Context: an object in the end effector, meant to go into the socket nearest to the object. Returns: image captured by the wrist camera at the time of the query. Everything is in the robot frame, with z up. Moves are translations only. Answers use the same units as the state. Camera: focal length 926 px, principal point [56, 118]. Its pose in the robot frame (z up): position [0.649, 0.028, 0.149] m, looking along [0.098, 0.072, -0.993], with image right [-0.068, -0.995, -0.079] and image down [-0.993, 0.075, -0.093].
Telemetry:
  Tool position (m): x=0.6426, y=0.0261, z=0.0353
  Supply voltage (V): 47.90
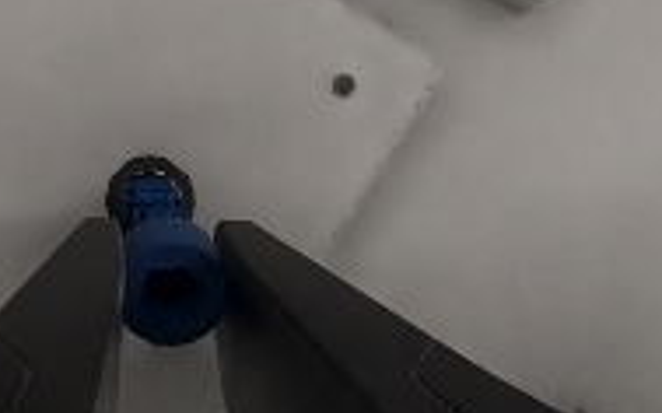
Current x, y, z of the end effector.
x=0.6426, y=0.0261, z=0.0353
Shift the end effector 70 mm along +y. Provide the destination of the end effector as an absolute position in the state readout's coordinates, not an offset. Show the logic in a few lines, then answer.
Now at x=0.6426, y=0.0261, z=0.0353
Move by x=0.0000, y=0.0700, z=0.0000
x: 0.6426 + 0.0000 = 0.6426
y: 0.0261 + 0.0700 = 0.0961
z: 0.0353 + 0.0000 = 0.0353
So: x=0.6426, y=0.0961, z=0.0353
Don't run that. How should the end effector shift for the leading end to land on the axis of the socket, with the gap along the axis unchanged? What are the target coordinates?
x=0.6430, y=0.0261, z=0.0353
